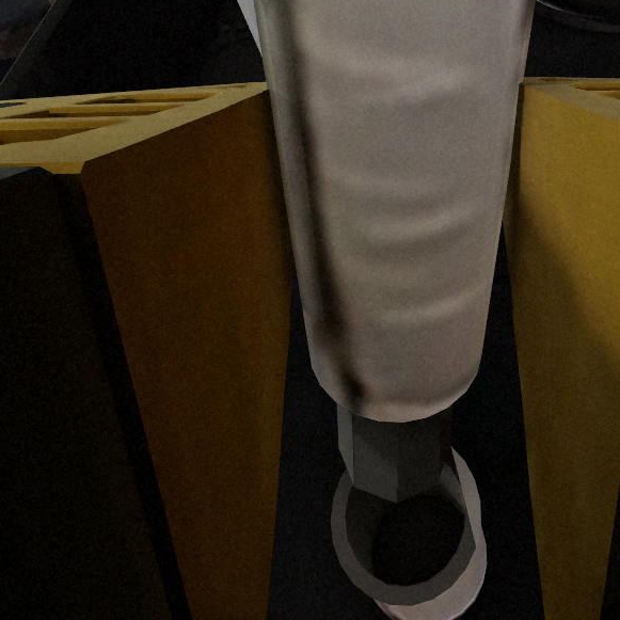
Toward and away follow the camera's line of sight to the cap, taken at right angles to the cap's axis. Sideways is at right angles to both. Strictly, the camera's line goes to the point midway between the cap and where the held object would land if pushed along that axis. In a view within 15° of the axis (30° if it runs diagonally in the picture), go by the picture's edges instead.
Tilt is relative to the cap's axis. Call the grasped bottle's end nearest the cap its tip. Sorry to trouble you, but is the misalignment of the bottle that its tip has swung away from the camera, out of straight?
No

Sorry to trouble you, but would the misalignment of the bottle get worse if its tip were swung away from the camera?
No

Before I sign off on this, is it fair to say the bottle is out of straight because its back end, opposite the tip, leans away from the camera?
Yes

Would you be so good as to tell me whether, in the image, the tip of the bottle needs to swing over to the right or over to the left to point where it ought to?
It needs to swing 13° over to the right.

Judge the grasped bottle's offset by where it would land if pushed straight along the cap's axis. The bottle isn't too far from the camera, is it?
Yes, it is.

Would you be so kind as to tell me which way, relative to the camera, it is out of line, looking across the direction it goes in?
Away from the camera
